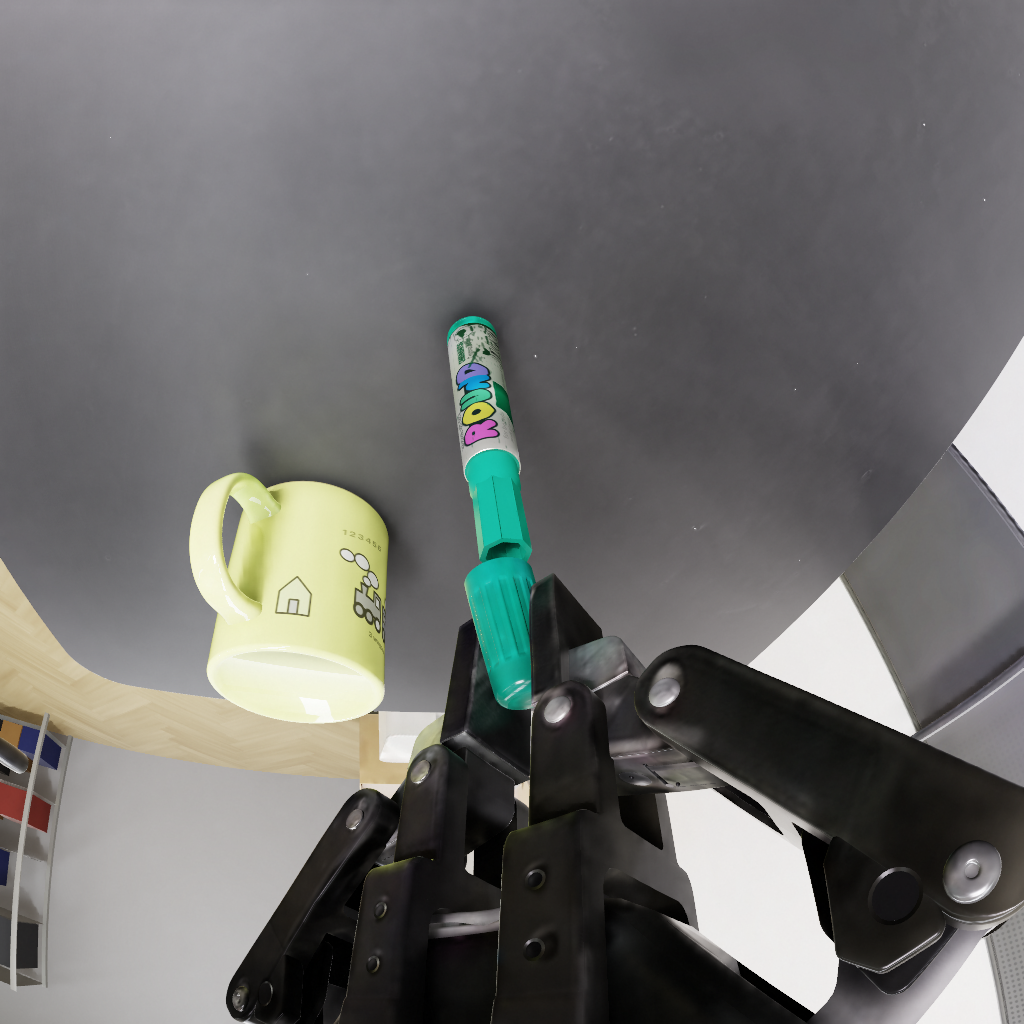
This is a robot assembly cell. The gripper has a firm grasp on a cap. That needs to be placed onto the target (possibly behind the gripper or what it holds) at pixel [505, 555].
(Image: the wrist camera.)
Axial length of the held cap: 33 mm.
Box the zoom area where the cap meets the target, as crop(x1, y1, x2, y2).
crop(390, 490, 620, 720)
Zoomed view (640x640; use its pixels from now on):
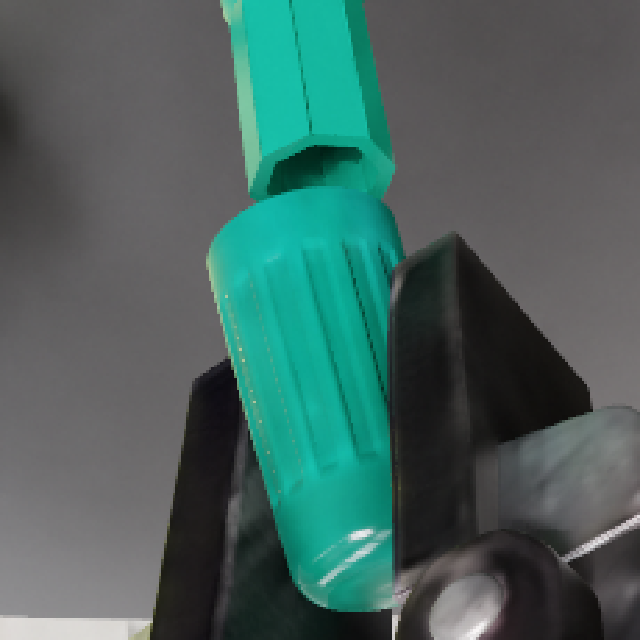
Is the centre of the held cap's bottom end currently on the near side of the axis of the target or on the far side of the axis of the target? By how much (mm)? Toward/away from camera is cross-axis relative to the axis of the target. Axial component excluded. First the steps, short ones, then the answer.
Leading end at [301, 246], target at [322, 181]
Gap along the axis ≈ 3.3 mm
Pushed straight on, it lands at [297, 217]
Its miss has a component of 31.8 px to the far side
Scale that way ≈ 6.91 px/mm
Offset = 31.8 / 6.91 = 4.6 mm
Final answer: far side, 4.6 mm
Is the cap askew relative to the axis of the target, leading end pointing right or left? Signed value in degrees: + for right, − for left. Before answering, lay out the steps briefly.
Leading end at [301, 246]
30 mm back along its center line: [382, 551]
If it were straight, that would be at [346, 554]
The difference has a component of 36.0 px right
At about 12.95 px/mm, that's 36.0 / 12.95 = 2.8 mm
Its tail end leans asin(2.8 / 30) = 5° that way, so its leading end points left
Final answer: -5
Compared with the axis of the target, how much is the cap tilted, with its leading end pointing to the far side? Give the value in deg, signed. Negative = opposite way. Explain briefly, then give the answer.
If it were straight, the cap would be seen about 54° from end-on
It's seen about 55° from end-on
Its tail end leans 55 - 54 = 1° to the far side, so its leading end points to the near side
Final answer: -1
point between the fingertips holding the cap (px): [387, 387]
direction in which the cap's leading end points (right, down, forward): [-0.22, -0.72, 0.66]
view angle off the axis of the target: 51°
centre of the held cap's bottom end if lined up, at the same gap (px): [327, 211]
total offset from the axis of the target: 5.3 mm
